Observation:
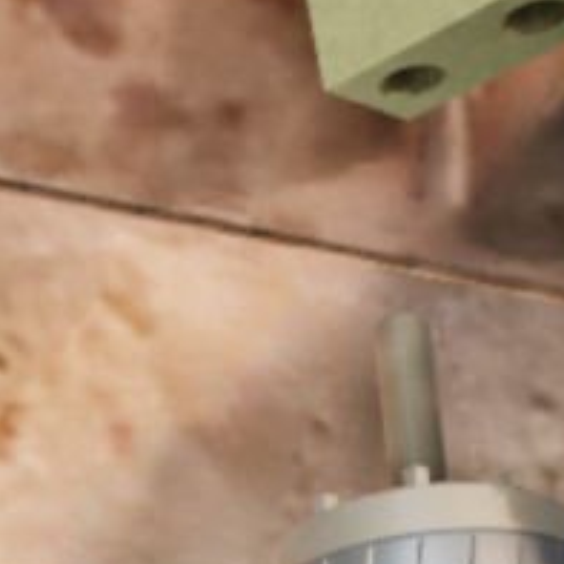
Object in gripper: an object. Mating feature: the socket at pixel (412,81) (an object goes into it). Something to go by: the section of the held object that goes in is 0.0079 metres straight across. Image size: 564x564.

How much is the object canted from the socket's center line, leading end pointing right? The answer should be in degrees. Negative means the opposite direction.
3
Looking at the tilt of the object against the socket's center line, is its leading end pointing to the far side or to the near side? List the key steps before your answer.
If it were straight, the object would be seen about 77° from end-on
It's seen about 60° from end-on
Its rear end leans 77 - 60 = 17° to the near side, so its leading end points to the far side
Final answer: Far side
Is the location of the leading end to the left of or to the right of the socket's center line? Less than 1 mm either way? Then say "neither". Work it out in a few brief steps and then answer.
Leading end at [401, 323], socket at [412, 81]
Gap along the axis ≈ 28.4 mm
Pushed straight in, it lands at [364, 121]
Its miss has a component of 53.6 px left
Scale that way ≈ 7.32 px/mm
Offset = 53.6 / 7.32 = 7.3 mm
Final answer: Left
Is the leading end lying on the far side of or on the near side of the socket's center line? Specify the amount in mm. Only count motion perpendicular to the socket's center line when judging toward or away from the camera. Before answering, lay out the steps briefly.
Leading end at [401, 323], socket at [412, 81]
Gap along the axis ≈ 28.4 mm
Pushed straight in, it lands at [364, 121]
Its miss has a component of 29.1 px to the far side
Scale that way ≈ 2.98 px/mm
Offset = 29.1 / 2.98 = 9.8 mm
Final answer: 9.8 mm to the far side
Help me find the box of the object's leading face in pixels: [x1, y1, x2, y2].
[373, 308, 429, 338]
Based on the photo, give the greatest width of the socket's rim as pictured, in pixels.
69
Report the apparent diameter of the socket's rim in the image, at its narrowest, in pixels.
29
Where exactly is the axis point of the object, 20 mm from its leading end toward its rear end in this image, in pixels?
[416, 453]
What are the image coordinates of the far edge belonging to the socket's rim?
[413, 95]
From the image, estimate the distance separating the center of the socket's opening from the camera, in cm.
19.3 cm
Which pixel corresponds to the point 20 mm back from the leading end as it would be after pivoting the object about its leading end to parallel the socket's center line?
[426, 463]
